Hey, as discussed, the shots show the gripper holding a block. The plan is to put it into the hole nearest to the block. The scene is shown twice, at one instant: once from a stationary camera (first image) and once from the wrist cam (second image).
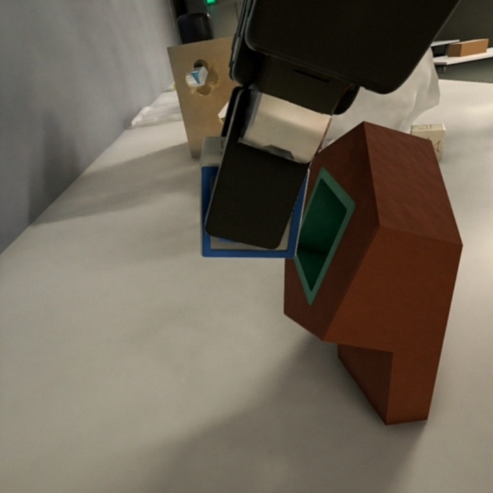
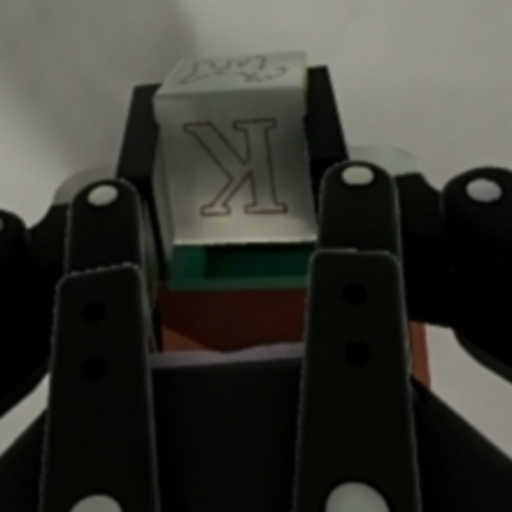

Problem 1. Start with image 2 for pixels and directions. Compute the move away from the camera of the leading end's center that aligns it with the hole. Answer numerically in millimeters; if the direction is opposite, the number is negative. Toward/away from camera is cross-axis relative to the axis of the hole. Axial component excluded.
10

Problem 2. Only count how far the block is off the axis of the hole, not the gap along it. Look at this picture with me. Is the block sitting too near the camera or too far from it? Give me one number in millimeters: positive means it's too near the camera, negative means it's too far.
+10 mm

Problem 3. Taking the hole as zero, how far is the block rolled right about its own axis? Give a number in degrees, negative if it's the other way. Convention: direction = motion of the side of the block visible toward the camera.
-3

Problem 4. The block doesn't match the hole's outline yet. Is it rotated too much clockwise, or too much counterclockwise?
It's rotated too much clockwise.

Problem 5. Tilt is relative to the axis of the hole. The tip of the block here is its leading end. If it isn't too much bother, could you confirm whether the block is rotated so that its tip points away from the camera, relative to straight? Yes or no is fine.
No

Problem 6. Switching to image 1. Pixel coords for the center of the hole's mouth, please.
x=316, y=231

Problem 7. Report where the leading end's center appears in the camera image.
x=293, y=196

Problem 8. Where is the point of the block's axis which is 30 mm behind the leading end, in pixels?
x=202, y=194

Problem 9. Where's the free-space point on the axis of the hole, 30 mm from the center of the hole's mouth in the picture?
x=233, y=213

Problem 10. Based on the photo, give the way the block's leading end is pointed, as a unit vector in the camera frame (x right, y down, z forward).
[1.00, 0.01, 0.09]

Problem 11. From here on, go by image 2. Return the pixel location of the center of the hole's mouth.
x=256, y=229

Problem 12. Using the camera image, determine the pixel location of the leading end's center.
x=252, y=211

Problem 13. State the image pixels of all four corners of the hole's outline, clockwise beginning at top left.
x=196, y=192, x=321, y=186, x=329, y=275, x=182, y=279

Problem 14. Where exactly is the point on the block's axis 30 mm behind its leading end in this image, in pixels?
x=234, y=71

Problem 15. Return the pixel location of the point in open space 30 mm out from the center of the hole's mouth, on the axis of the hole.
x=240, y=110

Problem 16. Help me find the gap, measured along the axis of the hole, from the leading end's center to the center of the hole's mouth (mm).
12 mm

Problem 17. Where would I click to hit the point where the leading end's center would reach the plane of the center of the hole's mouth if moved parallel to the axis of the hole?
x=259, y=260

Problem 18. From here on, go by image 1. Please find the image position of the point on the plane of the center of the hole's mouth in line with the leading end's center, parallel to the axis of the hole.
x=326, y=204
